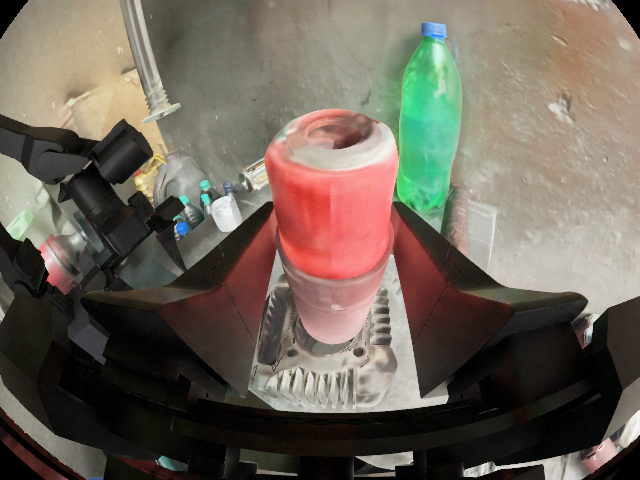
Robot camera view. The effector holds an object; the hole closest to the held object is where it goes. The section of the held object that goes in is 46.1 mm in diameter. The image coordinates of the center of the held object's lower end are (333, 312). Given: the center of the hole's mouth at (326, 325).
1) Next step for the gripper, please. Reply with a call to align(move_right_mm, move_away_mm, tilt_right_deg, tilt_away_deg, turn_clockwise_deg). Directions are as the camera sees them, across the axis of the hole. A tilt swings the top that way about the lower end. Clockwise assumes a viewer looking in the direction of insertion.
align(-6.9, 2.0, -3, 11, 0)
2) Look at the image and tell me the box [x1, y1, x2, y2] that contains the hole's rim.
[296, 300, 356, 353]
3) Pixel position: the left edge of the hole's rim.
(296, 331)
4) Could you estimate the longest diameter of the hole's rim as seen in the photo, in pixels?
61 px
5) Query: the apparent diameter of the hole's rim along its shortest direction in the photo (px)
53 px
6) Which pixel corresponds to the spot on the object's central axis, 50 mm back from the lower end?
(334, 282)
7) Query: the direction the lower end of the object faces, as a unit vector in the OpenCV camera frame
[0.04, 0.58, 0.82]
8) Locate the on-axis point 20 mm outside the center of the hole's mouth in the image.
(323, 313)
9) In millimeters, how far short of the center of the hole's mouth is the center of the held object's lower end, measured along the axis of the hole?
22.1 mm
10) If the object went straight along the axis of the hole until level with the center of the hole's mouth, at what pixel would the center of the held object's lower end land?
(335, 326)
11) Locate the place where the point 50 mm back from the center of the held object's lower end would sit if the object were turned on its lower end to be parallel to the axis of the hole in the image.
(326, 268)
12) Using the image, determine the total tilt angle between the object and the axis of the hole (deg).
11 deg
